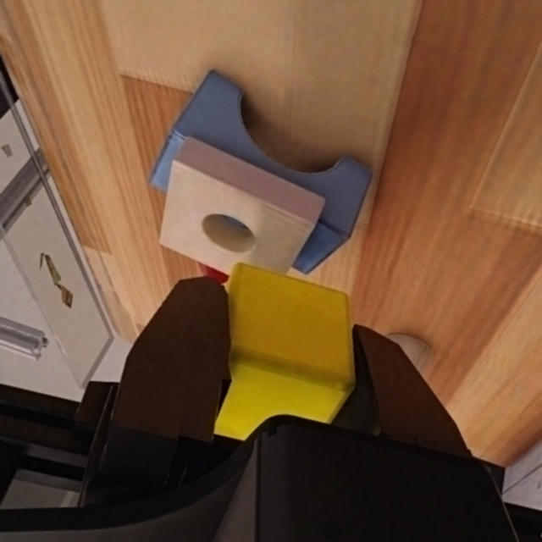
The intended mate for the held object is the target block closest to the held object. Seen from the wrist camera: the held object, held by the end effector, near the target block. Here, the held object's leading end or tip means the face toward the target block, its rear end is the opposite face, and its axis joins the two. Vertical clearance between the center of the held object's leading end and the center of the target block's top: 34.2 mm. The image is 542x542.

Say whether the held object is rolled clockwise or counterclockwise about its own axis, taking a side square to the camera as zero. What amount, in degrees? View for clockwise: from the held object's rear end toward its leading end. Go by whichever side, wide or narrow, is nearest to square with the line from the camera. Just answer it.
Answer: clockwise, 14°

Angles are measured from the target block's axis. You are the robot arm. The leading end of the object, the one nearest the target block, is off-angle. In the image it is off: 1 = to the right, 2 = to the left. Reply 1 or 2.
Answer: 2

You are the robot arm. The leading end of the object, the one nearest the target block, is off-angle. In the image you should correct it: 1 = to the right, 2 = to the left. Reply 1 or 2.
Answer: 1

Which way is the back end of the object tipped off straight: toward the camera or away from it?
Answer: The back end is tipped toward the camera.

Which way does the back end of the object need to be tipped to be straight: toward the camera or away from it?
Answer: The back end needs to be tipped away from the camera.

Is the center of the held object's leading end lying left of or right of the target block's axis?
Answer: right

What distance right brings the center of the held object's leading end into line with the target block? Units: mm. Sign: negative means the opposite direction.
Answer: -21

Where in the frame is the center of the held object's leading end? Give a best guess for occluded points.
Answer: (255, 356)

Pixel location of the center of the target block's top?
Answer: (228, 235)

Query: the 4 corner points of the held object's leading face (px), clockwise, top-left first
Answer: (235, 256), (351, 290), (269, 432), (176, 410)

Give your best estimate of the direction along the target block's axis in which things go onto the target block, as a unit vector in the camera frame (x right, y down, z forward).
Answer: [0.34, -0.78, 0.53]

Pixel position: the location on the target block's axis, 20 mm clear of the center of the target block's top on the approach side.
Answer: (201, 288)

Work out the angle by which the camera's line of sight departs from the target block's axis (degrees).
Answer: 57°

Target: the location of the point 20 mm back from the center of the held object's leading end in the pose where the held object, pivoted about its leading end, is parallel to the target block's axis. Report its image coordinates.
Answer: (226, 426)

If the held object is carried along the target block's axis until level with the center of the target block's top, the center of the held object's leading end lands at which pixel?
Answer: (296, 257)
